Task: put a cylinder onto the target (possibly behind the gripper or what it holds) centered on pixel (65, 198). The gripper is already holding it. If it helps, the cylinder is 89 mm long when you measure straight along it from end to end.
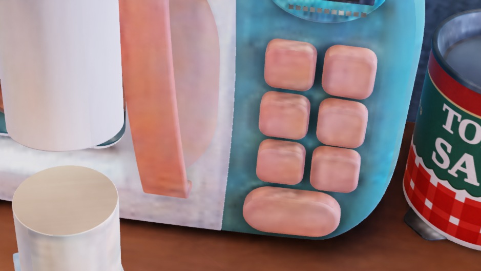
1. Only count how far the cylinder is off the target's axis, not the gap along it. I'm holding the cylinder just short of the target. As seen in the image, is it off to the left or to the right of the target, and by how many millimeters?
To the right, 1.7 mm
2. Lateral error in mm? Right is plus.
1.7 mm
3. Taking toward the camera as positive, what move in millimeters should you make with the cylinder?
-4.2 mm
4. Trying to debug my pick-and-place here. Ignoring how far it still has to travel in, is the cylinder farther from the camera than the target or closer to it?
Closer
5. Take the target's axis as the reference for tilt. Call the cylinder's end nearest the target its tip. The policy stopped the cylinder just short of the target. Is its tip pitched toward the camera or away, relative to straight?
Its tip is pitched toward the camera.
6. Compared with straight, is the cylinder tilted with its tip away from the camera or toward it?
It's tilted with its tip toward the camera.
